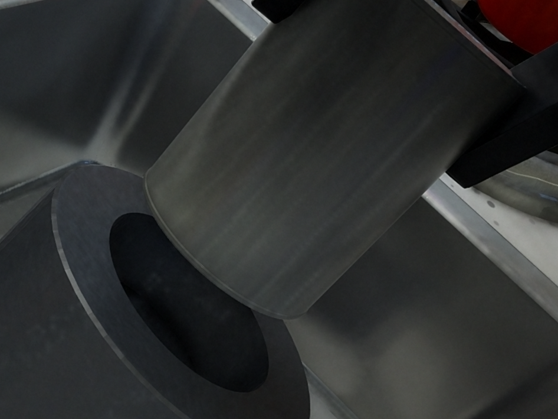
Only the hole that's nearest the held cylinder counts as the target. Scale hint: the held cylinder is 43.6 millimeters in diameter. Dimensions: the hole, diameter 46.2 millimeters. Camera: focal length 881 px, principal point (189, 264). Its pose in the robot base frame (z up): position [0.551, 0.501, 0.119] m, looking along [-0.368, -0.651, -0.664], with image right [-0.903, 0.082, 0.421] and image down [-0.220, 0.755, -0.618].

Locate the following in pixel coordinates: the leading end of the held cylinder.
(226, 241)

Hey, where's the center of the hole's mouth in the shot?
(192, 298)

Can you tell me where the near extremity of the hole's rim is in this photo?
(153, 333)

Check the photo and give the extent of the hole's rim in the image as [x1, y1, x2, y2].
[109, 212, 268, 391]

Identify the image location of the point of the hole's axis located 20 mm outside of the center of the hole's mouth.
(261, 240)

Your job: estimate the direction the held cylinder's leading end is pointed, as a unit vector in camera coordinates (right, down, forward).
[-0.61, 0.69, 0.39]

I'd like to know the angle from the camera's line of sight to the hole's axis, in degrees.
65°

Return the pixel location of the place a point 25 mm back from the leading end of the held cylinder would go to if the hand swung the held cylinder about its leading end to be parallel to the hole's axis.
(317, 162)

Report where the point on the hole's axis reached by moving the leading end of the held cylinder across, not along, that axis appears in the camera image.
(238, 260)

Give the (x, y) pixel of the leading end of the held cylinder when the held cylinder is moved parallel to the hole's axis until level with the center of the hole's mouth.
(182, 279)

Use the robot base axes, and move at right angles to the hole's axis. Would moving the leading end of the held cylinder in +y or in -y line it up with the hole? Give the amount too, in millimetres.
+y, 4.6 mm

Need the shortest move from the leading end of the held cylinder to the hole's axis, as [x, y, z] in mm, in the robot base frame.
[-2.1, 4.6, -0.1]

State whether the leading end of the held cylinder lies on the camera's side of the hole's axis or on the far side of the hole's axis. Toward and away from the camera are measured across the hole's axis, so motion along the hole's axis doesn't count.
far side

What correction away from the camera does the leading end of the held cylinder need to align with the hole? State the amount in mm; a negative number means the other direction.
-2.3

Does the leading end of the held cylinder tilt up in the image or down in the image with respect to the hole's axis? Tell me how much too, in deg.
down, 7°

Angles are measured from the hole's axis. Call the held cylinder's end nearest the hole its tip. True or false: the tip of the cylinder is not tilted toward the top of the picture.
True

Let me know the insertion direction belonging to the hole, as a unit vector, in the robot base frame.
[0.34, 0.13, -0.93]
